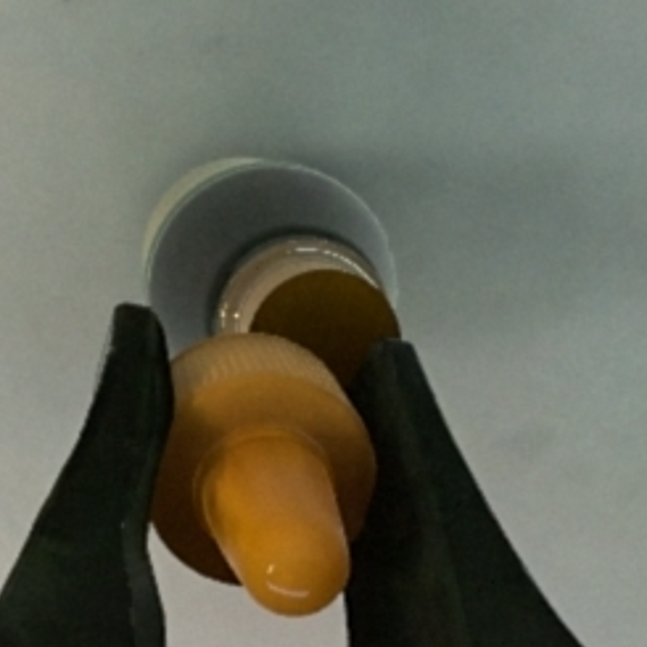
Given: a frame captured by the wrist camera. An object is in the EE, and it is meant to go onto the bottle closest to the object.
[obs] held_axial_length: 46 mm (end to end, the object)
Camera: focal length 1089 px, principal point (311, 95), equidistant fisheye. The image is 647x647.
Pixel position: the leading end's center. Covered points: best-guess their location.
(241, 435)
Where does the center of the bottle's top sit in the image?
(324, 346)
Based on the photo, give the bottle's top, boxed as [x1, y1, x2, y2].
[246, 268, 401, 422]
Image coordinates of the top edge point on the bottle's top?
(325, 268)
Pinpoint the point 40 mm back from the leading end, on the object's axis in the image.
(292, 560)
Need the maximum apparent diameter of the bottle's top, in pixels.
158 px
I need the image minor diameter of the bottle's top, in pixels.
150 px
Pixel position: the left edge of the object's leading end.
(132, 438)
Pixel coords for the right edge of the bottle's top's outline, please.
(402, 344)
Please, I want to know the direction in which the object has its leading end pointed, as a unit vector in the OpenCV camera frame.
[-0.20, -0.04, 0.98]
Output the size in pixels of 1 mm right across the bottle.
6.2
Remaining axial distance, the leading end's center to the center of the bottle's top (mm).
Unclear when looking along the axis: about 6 to 24 mm. A side view would help.
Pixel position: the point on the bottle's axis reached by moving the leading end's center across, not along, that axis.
(348, 371)
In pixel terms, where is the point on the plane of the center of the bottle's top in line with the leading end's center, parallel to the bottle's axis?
(230, 403)
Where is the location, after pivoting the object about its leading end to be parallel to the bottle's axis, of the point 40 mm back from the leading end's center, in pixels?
(278, 532)
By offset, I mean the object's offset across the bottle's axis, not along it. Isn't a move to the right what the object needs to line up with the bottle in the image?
Yes
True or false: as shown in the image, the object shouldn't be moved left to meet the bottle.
True
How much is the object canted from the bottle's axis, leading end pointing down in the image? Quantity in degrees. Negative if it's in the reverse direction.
-4.9
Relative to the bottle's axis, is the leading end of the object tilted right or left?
Left
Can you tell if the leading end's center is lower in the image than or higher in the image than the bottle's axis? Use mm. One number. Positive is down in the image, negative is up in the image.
8.8
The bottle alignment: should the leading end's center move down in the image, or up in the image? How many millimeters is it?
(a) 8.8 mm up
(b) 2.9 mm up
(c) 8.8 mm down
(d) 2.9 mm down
a
